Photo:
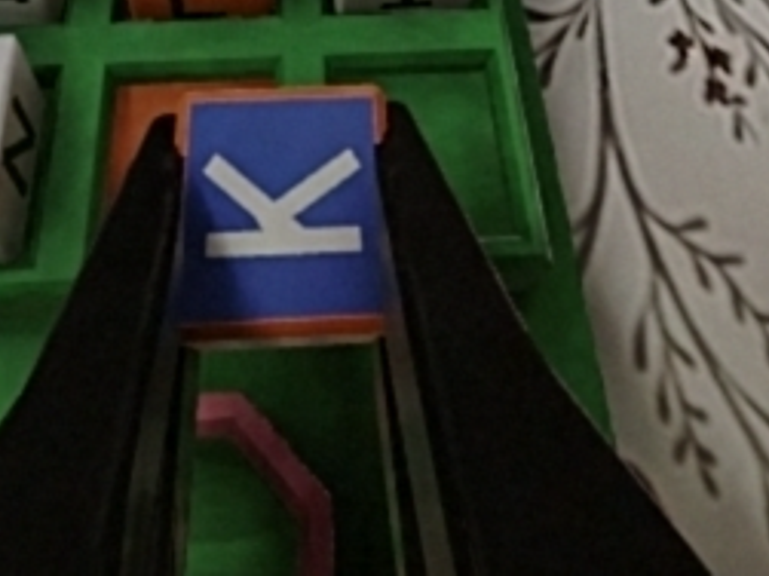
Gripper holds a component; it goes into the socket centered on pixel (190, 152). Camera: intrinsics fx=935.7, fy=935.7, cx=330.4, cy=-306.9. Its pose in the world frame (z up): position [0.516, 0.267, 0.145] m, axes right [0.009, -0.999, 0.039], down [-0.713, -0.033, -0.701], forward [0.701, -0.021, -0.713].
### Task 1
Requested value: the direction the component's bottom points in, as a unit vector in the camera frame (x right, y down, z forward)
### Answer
[-0.04, 0.60, 0.80]

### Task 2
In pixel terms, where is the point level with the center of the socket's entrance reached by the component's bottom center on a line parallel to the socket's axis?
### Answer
[282, 267]

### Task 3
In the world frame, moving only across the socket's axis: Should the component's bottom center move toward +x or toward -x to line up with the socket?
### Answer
+x

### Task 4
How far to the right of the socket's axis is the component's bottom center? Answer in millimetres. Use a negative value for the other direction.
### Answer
9

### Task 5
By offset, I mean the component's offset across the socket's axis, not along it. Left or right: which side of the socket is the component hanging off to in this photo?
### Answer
right

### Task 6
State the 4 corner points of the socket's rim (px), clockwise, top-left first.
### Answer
[107, 64], [281, 57], [285, 252], [85, 262]

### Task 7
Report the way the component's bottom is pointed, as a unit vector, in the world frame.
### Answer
[0.13, 0.01, -0.99]

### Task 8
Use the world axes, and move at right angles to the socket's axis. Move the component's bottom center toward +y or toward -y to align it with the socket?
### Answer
+y

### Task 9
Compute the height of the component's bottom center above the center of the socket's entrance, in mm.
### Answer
14 mm

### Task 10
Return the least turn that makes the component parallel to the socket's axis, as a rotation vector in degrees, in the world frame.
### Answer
[0, 7, 0]

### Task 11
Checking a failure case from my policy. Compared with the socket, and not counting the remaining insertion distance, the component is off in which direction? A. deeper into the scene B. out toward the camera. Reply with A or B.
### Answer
B

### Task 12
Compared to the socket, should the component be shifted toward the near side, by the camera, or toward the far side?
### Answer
Toward the far side, 15 mm.

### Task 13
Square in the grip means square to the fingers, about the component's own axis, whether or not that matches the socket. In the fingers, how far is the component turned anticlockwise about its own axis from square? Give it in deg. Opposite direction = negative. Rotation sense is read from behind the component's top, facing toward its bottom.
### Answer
0

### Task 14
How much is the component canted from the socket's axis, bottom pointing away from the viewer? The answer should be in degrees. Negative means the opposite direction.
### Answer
7

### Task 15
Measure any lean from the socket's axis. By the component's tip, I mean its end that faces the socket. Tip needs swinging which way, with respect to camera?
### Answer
Toward the camera.

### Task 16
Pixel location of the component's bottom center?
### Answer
[282, 233]

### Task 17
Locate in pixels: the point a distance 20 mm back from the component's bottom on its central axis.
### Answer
[283, 201]

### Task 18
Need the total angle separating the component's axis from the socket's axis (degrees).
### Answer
7°
